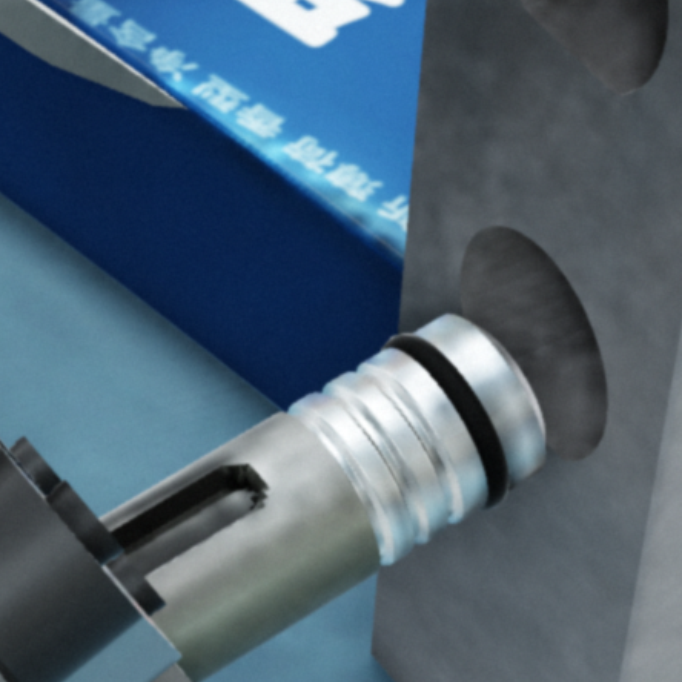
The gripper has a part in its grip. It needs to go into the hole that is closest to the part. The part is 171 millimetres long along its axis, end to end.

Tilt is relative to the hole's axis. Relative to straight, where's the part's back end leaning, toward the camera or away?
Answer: It's leaning away from the camera.
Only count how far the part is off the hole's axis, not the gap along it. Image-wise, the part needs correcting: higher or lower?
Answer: Higher
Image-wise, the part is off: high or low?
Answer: Low
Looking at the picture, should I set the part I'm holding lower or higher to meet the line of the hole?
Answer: higher
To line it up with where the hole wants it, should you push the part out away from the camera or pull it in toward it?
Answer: Pull in
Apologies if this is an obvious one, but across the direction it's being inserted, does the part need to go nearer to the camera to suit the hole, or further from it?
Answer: nearer
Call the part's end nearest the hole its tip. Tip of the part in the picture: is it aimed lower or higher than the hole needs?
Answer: higher
